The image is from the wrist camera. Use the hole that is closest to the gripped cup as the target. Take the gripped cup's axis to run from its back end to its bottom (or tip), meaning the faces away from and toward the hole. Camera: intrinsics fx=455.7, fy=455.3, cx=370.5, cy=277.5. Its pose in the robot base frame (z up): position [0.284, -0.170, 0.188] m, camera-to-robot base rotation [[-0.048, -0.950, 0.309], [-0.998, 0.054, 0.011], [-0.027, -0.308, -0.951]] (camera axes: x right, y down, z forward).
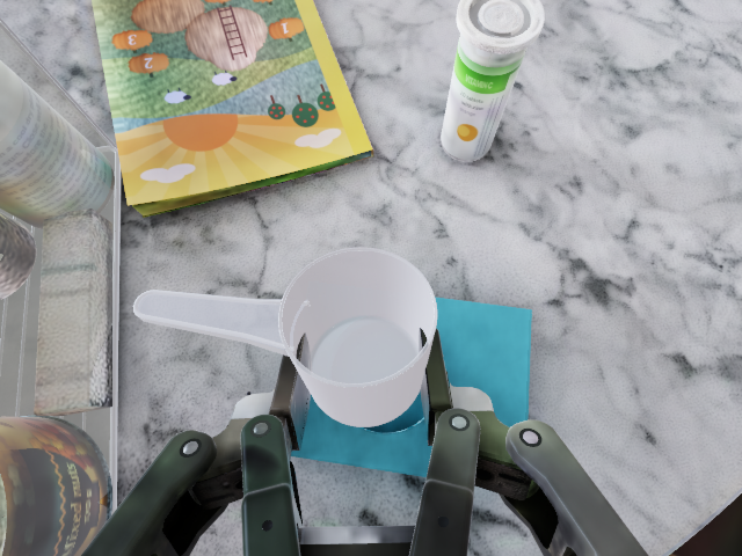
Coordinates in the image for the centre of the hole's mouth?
(386, 371)
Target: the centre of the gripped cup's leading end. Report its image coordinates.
(365, 368)
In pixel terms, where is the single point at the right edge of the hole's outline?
(445, 370)
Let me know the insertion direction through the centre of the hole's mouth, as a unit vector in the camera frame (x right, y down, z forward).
[0.03, 0.31, 0.95]
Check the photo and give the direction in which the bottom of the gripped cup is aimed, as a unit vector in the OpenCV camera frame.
[0.04, 0.53, 0.85]
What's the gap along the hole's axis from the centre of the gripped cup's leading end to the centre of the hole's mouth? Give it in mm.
Hard to tell when looking along the axis: about 0 to 20 mm. A side view would settle it.
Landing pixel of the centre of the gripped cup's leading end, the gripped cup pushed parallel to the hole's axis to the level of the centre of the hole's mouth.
(366, 373)
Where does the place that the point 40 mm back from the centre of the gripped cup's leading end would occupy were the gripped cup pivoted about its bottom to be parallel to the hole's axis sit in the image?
(360, 353)
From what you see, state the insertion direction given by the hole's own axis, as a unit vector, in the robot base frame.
[0.00, 0.00, -1.00]
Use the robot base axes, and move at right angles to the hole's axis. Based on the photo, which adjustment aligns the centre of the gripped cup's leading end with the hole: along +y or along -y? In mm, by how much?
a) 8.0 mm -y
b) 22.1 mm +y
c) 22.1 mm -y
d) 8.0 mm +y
a
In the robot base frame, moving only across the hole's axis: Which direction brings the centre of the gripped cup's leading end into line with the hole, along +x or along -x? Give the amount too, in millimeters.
+x, 0.6 mm
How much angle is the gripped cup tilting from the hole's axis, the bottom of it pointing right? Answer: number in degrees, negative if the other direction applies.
1
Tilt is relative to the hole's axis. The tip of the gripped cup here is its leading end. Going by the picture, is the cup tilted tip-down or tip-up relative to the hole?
tip-down
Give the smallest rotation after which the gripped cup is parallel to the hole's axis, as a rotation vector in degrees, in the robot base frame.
[0, -14, 0]
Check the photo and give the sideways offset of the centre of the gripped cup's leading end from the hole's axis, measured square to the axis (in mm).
8.0 mm
